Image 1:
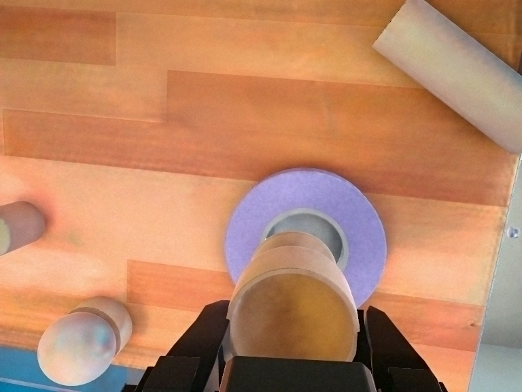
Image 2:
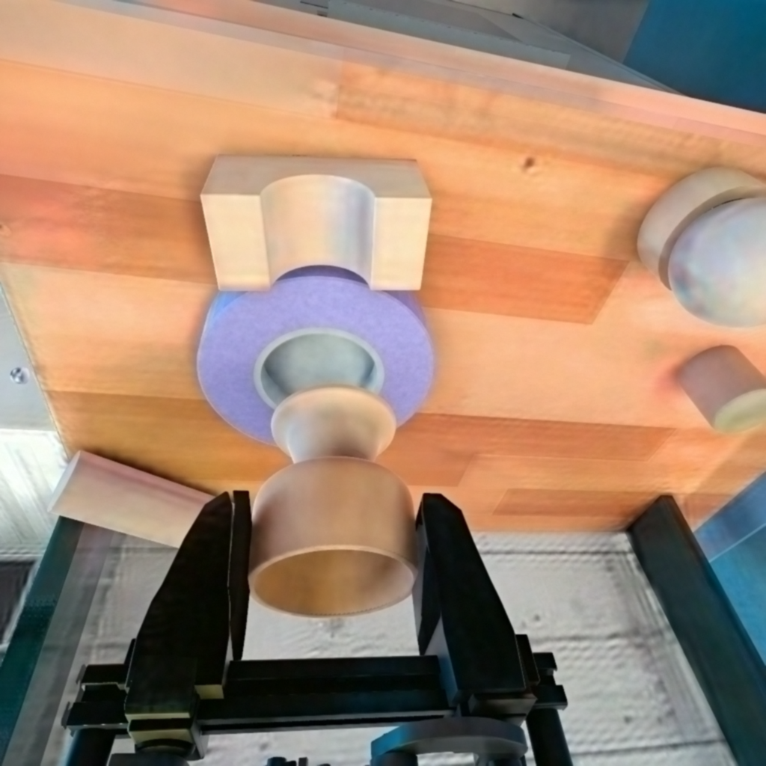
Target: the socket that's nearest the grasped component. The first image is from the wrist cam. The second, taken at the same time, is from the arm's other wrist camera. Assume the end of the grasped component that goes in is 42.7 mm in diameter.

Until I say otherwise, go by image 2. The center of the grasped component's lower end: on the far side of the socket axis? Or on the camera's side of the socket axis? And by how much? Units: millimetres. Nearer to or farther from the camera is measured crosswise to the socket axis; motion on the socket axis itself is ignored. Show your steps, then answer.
Image 2: leading end at [334, 426], socket at [320, 379]
Image 1: leading end at [292, 272], socket at [303, 251]
Let g be the gap along the axis, d the offset away from image 2's camera, and s the offset to the right in image 2
s ≈ 4.8 mm
In image 2 it looks 16.3 mm out along the axis: 0.69 g + 0.73 d - 0.01 s = 16.3
In image 1 it looks 10.4 mm out along the axis: 0.33 g - 0.94 d + 0.05 s = 10.4
Solving: g = 25.6 mm, d = -1.8 mm
Final answer: 1.8 mm to the camera's side
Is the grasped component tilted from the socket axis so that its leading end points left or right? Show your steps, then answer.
Leading end at [334, 426]
50 mm back along its center line: [334, 566]
If it were straight, that would be at [339, 564]
The difference has a component of 5.0 px left
At about 3.68 px/mm, that's 5.0 / 3.68 = 1.4 mm
Its tail end leans asin(1.4 / 50) = 2° that way, so its leading end points right
Final answer: right
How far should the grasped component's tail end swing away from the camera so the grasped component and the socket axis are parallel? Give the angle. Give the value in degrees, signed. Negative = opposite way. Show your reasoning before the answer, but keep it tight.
If it were straight, the grasped component would be seen about 49° from end-on
It's seen about 50° from end-on
Its tail end leans 50 - 49 = 1° away from the camera, so its leading end points towards the camera
Final answer: -1
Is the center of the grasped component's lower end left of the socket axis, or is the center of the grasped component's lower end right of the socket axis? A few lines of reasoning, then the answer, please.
Leading end at [334, 426], socket at [320, 379]
Gap along the axis ≈ 25.8 mm
Pushed straight in, it lands at [332, 375]
Its miss has a component of 12.6 px right
Scale that way ≈ 2.62 px/mm
Offset = 12.6 / 2.62 = 4.8 mm
Final answer: right
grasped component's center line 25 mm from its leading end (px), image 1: [292, 294]
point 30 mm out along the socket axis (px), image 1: [302, 272]
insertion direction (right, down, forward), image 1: [0.12, -0.19, 0.98]
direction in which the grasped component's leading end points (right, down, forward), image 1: [0.10, -0.16, 0.98]
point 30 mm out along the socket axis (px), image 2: [320, 439]
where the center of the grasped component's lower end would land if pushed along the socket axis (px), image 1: [294, 254]
